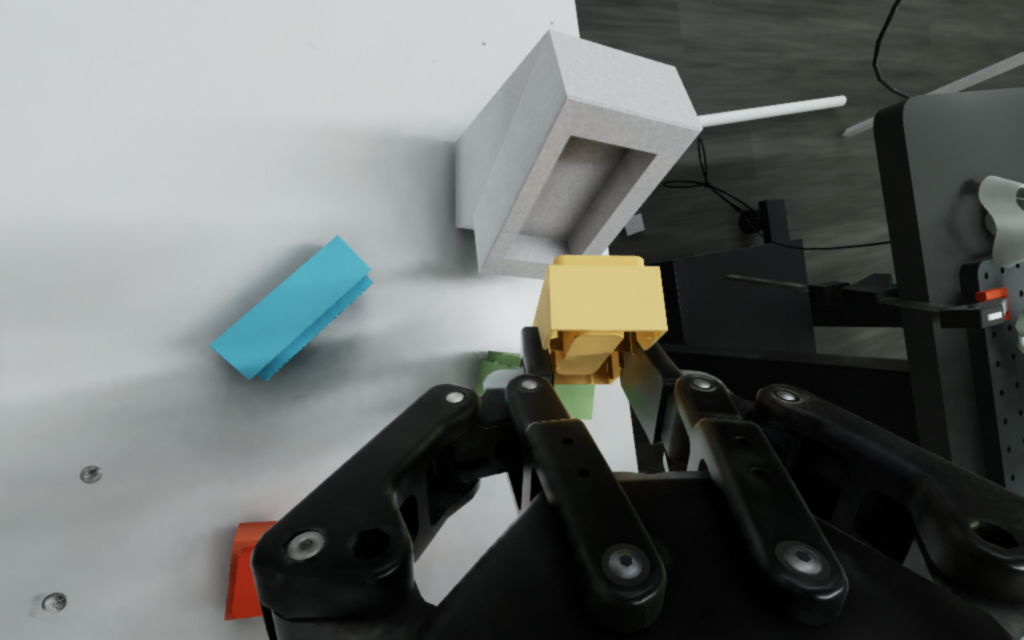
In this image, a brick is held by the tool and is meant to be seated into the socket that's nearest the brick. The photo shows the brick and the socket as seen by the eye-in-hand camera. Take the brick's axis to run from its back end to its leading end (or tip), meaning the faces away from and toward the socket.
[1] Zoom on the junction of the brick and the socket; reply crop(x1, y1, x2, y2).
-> crop(420, 90, 760, 430)
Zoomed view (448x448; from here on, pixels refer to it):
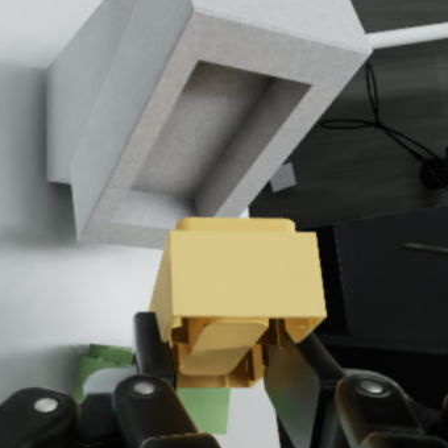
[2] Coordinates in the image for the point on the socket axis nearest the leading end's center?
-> (224, 263)
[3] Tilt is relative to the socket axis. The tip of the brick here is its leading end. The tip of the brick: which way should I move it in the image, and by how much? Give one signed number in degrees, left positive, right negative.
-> 8°
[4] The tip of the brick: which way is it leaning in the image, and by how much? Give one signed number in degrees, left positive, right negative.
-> -8°
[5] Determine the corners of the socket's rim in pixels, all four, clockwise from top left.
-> (198, 59), (312, 84), (201, 232), (110, 222)
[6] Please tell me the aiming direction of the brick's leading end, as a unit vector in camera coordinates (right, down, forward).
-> [-0.01, -0.94, 0.35]
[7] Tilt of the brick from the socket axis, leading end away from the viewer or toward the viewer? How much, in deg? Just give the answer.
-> 7 degrees toward
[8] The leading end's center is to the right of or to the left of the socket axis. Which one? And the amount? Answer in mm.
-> 3.0 mm left
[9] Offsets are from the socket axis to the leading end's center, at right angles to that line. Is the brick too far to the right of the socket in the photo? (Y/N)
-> N
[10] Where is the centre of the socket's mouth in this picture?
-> (200, 161)
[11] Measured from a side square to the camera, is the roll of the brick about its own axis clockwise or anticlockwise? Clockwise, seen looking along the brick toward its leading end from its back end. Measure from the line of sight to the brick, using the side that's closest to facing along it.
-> clockwise
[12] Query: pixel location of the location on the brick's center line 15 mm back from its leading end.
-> (217, 325)
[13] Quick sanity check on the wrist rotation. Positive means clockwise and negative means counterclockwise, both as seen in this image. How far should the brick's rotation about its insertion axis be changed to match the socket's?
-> 17°
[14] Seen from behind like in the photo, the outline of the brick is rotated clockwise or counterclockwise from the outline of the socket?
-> counterclockwise
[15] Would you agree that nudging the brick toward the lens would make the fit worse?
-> No
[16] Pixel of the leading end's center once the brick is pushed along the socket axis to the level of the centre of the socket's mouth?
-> (191, 168)
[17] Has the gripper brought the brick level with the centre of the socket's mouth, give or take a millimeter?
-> no
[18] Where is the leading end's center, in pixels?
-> (213, 270)
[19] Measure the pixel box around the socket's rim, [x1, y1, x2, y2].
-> [110, 59, 312, 232]
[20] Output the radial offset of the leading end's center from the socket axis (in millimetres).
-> 3.7
